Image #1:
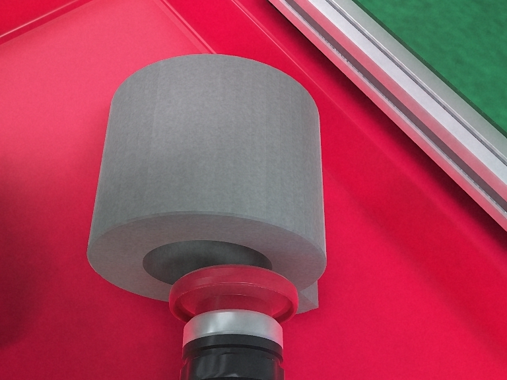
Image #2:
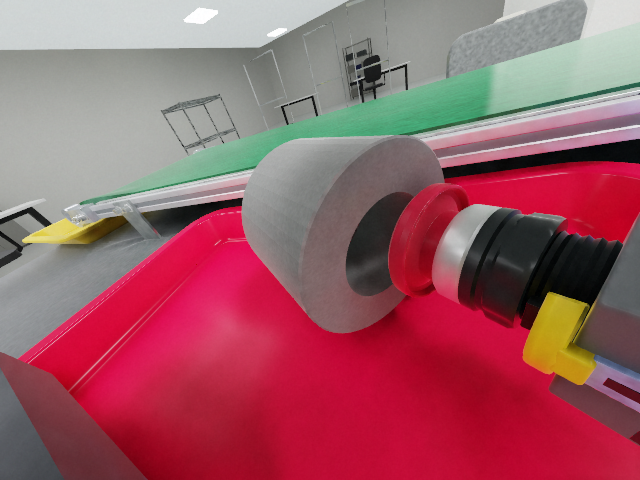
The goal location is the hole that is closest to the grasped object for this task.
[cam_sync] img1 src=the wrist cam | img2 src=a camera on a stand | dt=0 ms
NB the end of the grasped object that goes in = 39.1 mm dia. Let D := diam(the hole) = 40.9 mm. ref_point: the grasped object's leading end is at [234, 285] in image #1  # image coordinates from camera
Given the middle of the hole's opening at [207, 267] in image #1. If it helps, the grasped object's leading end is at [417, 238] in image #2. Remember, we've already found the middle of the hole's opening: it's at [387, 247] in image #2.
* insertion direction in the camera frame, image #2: [-0.56, -0.34, 0.75]
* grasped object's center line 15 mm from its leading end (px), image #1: [233, 332]
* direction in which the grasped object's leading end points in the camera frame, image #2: [-0.56, -0.29, 0.78]
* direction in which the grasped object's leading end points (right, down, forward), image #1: [0.00, -0.84, 0.55]
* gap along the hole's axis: 6.4 mm
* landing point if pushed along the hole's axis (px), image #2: [402, 232]
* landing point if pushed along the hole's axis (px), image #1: [234, 266]
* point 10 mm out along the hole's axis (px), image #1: [206, 297]
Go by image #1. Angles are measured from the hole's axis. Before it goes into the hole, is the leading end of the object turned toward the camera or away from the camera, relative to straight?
away
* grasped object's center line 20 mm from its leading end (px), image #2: [482, 258]
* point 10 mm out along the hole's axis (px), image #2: [411, 258]
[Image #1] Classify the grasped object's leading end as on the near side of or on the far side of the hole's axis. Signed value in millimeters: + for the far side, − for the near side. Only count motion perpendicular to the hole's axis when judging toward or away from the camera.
-2.0
